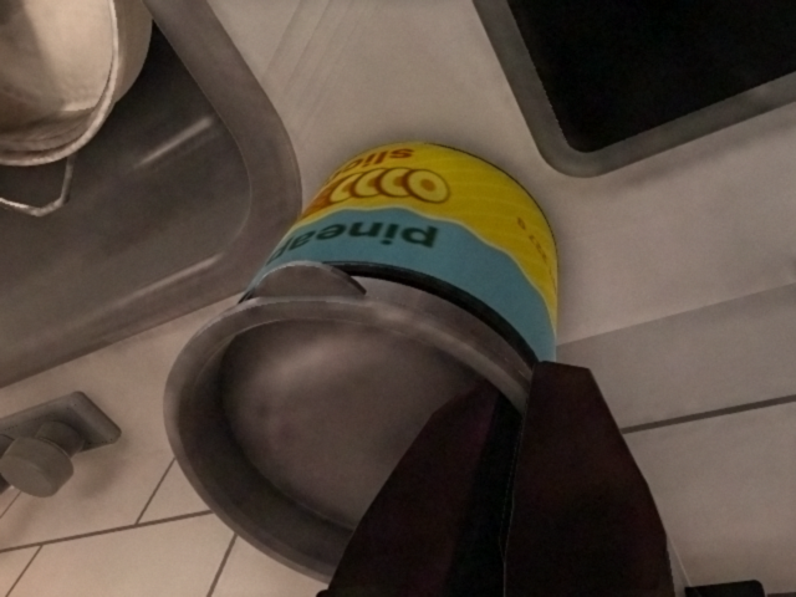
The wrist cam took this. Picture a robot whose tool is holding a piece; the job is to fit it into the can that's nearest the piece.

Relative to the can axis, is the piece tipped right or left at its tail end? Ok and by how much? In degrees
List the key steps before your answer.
Leading end at x=374, y=422
10 mm back along its center line: x=358, y=466
If it were straight, that would be at x=358, y=469
The difference has a component of 1.3 px left
At about 6.28 px/mm, that's 1.3 / 6.28 = 0.2 mm
Its tail end leans asin(0.2 / 10) = 1° that way, so its leading end points right
=> left, 1°

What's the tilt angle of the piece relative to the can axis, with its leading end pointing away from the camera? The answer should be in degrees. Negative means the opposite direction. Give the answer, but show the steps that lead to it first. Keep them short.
If it were straight, the piece would be seen about 50° from end-on
It's seen about 47° from end-on
Its tail end leans 50 - 47 = 3° closer to the camera, so its leading end points farther from the camera
=> 3

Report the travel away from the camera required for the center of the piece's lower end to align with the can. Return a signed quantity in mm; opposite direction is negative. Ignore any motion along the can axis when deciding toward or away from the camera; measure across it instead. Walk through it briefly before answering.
Leading end at x=374, y=422, can at x=378, y=406
Gap along the axis ≈ 7.8 mm
Pushed straight in, it lands at x=384, y=390
Its miss has a component of 16.6 px closer to the camera
Scale that way ≈ 3.69 px/mm
Offset = 16.6 / 3.69 = 4.5 mm
=> 4.5
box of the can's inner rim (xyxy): [227, 271, 543, 505]
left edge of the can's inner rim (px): x=225, y=354
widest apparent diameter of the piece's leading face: 346 px
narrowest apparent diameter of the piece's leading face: 243 px
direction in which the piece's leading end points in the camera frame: [0.22, -0.54, 0.81]
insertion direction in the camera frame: [0.21, -0.58, 0.78]
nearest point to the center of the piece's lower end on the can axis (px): x=367, y=437
